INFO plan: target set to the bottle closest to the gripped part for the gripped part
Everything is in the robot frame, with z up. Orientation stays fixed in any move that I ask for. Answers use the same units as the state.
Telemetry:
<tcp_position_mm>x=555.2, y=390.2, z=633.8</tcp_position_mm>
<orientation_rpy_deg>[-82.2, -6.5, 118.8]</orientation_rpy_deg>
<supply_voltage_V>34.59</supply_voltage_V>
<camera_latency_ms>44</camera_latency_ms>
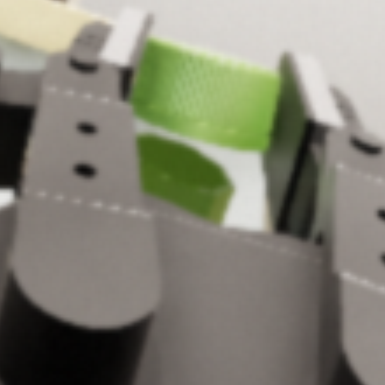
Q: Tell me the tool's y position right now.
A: 390.2 mm

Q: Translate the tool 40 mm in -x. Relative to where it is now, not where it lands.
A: x=-40.0, y=0.0, z=0.0
